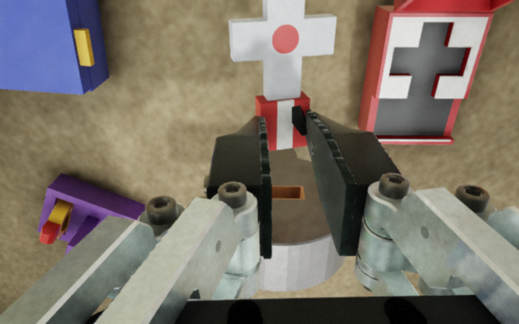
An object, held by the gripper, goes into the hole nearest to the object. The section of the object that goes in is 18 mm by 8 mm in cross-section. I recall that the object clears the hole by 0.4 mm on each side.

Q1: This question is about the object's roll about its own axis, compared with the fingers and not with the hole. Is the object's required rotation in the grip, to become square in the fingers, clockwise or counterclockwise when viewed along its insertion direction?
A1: Clockwise
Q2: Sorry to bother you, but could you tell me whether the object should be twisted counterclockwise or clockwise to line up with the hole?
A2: Clockwise
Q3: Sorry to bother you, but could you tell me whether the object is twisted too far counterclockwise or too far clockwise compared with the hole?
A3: Counterclockwise
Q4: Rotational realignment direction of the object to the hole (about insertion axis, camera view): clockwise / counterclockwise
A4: clockwise
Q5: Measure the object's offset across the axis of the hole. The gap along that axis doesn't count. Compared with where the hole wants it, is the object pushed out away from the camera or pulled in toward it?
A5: Pulled in
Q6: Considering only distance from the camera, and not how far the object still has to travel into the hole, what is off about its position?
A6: It is too close to the camera
